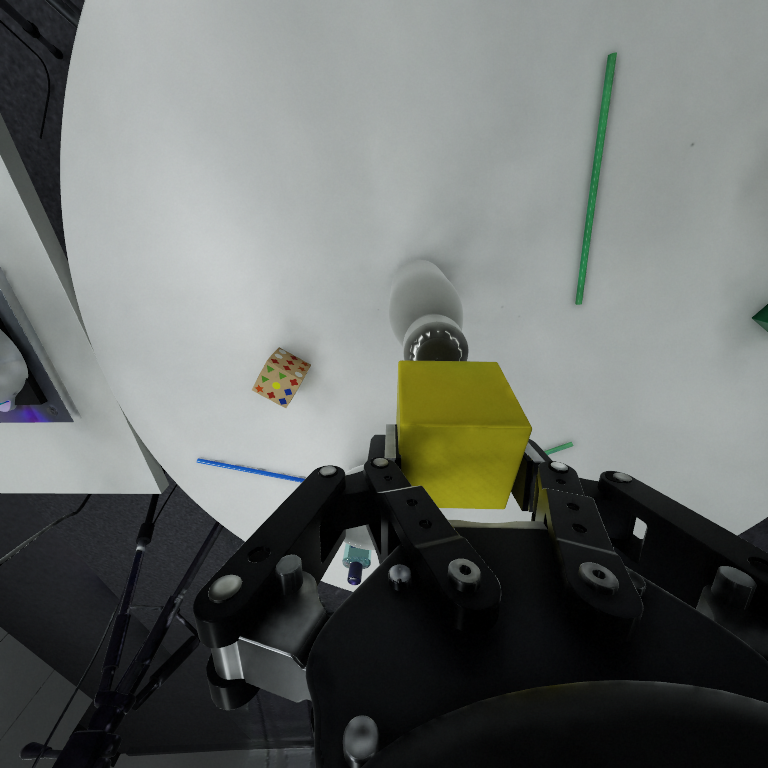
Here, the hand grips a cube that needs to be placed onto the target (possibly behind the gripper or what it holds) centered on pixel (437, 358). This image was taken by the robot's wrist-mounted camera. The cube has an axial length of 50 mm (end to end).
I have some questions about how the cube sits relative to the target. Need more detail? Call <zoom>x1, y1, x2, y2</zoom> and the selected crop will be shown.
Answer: <zoom>350, 330, 550, 530</zoom>
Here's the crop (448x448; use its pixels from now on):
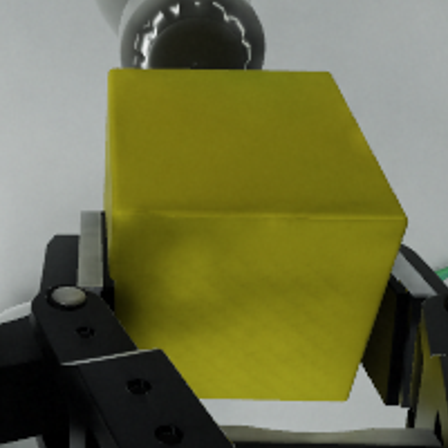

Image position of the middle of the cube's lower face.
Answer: (208, 156)

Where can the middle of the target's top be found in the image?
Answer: (195, 64)

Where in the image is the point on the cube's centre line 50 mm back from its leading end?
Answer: (242, 317)

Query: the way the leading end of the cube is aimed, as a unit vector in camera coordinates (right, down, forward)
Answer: [0.02, -0.55, 0.83]

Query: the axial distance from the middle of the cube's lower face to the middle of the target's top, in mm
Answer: 42.2 mm

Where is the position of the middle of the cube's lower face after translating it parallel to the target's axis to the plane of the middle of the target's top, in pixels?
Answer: (191, 85)

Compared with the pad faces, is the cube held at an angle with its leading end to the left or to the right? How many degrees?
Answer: 0 deg

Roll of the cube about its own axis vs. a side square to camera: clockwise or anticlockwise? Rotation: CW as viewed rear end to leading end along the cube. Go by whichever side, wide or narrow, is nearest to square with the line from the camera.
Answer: Clockwise

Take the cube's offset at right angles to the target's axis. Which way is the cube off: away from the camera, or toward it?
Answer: away

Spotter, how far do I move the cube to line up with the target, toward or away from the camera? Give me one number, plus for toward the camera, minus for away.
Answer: +6.2 mm

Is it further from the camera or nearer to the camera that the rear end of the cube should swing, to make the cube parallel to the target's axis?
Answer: Nearer

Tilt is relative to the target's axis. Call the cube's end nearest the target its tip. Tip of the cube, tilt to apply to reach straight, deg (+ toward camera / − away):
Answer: -7°

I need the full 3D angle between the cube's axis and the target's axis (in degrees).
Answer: 7 deg
